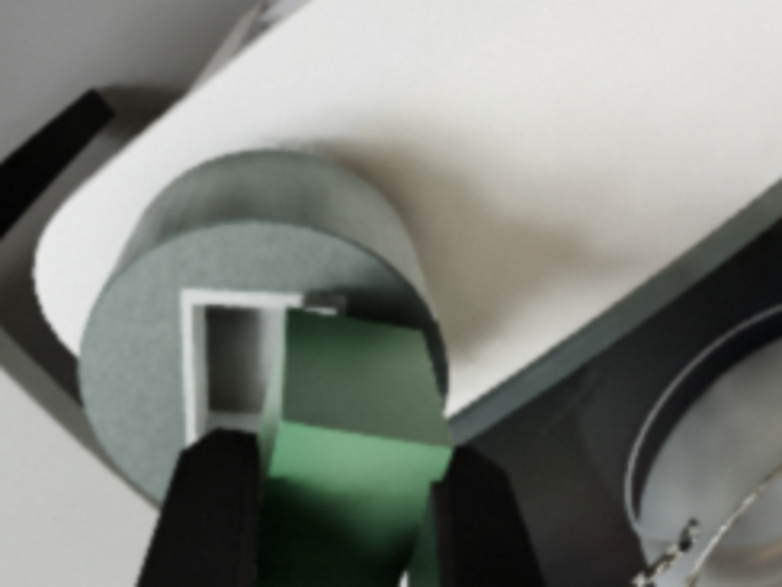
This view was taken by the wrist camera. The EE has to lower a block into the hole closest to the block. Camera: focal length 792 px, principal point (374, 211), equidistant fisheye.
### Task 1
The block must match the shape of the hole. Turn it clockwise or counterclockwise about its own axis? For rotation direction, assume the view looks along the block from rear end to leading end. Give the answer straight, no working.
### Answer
Counterclockwise
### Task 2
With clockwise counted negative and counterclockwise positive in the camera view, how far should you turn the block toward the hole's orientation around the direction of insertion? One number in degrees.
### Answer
+10°
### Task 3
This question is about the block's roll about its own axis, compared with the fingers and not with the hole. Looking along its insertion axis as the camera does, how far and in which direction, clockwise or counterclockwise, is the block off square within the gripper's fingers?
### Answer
It's 7° clockwise off square in the fingers.
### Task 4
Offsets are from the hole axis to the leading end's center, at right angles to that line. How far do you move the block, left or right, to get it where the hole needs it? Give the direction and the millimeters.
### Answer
14 mm left
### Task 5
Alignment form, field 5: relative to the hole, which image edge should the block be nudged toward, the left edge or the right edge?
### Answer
Left edge
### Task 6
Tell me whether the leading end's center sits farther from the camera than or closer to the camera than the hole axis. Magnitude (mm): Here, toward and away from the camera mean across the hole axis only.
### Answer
Closer, 1 mm
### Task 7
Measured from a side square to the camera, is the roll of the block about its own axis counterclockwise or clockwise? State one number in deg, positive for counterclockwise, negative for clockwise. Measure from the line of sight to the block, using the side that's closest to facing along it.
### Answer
-15
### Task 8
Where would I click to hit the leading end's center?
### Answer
(332, 403)
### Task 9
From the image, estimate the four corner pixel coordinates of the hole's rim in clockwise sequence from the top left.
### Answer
(191, 303), (335, 309), (325, 474), (197, 469)
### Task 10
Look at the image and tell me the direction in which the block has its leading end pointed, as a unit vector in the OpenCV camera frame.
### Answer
[-0.08, -0.34, 0.94]
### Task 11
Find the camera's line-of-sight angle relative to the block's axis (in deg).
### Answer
34 degrees
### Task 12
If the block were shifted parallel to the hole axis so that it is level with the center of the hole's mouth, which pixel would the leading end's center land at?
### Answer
(331, 391)
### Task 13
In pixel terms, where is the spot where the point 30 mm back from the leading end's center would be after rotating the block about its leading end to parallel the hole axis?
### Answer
(338, 505)
